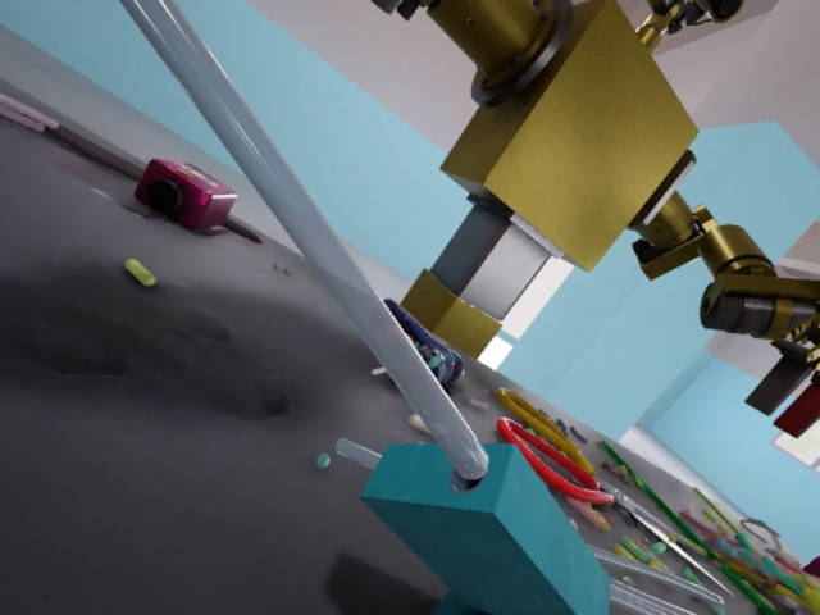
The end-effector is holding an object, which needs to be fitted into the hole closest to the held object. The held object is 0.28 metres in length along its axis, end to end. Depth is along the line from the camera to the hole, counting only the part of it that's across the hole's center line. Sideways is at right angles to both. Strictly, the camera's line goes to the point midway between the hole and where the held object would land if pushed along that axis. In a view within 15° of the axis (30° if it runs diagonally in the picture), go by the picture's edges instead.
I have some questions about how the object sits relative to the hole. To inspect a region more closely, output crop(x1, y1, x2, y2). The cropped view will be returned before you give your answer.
crop(440, 320, 620, 500)
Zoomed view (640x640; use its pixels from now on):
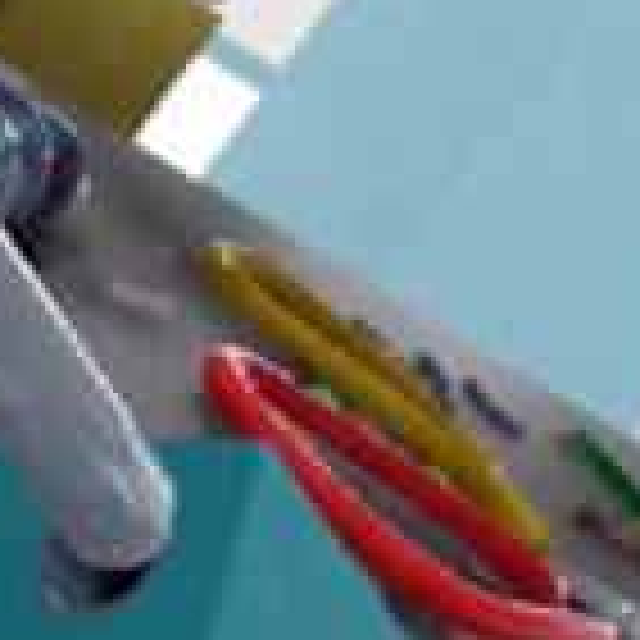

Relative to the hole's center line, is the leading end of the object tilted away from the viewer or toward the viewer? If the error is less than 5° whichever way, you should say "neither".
toward

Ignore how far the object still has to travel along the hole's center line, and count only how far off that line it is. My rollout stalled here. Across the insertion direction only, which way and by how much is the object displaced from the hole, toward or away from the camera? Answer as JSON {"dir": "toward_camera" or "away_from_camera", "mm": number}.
{"dir": "toward_camera", "mm": 2.7}

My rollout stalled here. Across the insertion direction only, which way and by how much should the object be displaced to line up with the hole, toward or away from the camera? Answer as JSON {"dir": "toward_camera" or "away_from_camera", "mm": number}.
{"dir": "away_from_camera", "mm": 2.7}

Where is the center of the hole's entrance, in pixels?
(100,546)

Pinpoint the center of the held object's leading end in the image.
(141,543)

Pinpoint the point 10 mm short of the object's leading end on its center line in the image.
(51,413)

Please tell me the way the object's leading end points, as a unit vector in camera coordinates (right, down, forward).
[0.54, 0.81, 0.23]

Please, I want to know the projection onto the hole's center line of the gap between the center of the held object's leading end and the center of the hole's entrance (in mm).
0.7

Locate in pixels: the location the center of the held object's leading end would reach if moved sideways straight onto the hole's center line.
(94,539)

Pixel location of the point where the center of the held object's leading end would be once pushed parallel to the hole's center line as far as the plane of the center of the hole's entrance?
(147,550)

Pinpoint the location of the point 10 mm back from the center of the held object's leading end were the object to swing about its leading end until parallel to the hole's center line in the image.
(52,429)

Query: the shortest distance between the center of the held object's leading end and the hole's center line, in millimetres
3.3
